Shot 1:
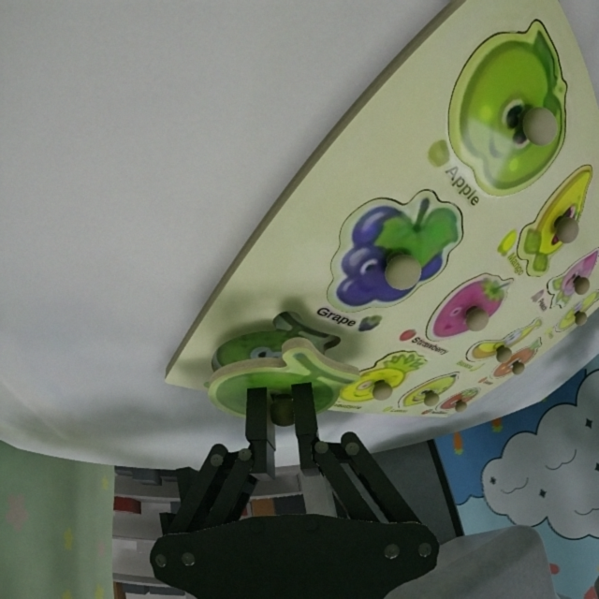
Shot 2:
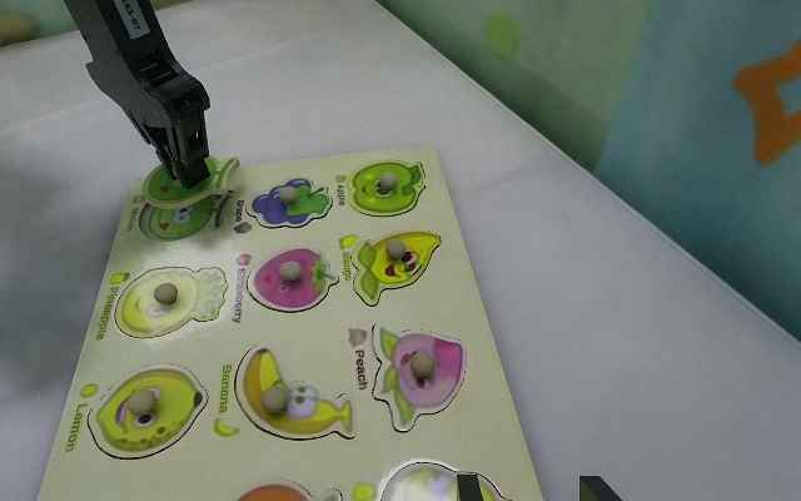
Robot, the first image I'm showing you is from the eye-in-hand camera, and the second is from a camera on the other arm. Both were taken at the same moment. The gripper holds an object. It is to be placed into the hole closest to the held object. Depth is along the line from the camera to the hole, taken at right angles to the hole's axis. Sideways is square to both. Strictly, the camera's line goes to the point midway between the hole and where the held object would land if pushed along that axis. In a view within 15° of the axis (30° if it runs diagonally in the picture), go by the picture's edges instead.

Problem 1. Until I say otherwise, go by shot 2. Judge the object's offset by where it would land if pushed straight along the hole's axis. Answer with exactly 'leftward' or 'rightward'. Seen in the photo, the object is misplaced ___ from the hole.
rightward
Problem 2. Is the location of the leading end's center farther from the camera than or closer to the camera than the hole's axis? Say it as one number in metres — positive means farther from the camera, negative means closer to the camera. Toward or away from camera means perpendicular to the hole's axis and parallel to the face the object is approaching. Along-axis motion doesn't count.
0.002
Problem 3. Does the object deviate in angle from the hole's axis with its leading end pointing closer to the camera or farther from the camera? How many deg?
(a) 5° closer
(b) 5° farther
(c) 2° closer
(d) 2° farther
a
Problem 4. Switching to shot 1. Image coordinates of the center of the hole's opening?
(275, 358)
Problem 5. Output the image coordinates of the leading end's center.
(282, 384)
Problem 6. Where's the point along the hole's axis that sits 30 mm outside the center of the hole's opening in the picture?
(284, 418)
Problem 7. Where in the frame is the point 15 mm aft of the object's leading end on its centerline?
(284, 420)
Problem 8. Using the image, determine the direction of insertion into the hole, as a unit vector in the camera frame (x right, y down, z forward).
[-0.17, -0.73, 0.67]
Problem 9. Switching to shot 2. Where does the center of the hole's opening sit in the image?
(187, 209)
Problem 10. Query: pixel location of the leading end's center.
(194, 179)
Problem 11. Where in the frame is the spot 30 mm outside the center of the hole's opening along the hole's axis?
(171, 176)
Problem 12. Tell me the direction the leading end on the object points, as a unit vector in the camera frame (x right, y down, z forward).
[0.08, 0.70, 0.71]
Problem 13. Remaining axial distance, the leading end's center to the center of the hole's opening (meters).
0.020 m
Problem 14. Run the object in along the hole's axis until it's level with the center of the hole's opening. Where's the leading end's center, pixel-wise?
(203, 201)
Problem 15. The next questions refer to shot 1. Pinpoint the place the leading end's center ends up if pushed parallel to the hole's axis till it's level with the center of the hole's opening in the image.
(275, 343)
